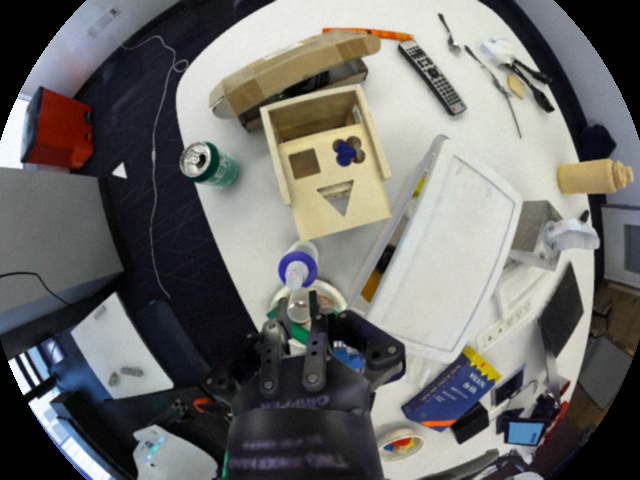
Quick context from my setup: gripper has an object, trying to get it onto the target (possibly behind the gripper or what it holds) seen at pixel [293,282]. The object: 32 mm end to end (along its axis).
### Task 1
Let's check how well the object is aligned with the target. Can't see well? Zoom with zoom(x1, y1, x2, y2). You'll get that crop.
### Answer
zoom(260, 240, 360, 340)
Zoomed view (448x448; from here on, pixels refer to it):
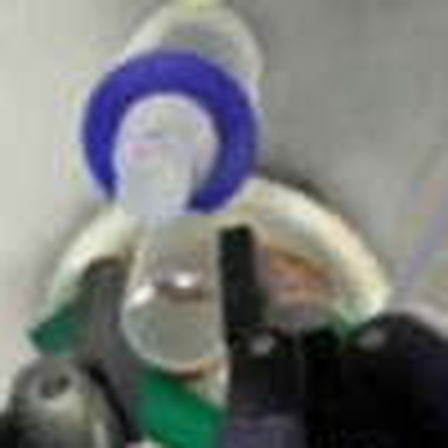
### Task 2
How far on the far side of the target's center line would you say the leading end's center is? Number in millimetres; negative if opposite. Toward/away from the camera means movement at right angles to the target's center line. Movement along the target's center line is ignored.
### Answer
7.2
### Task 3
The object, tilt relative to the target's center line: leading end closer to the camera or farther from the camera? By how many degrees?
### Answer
closer, 2°
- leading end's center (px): (190, 260)
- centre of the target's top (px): (151, 192)
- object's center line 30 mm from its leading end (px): (178, 318)
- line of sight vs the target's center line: 18°
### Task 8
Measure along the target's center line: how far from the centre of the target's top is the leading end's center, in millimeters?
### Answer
Unclear at this size: about 3 to 29 mm. A closer look would settle it.
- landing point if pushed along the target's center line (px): (195, 234)
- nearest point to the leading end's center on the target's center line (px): (143, 215)
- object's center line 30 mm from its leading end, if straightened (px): (179, 314)
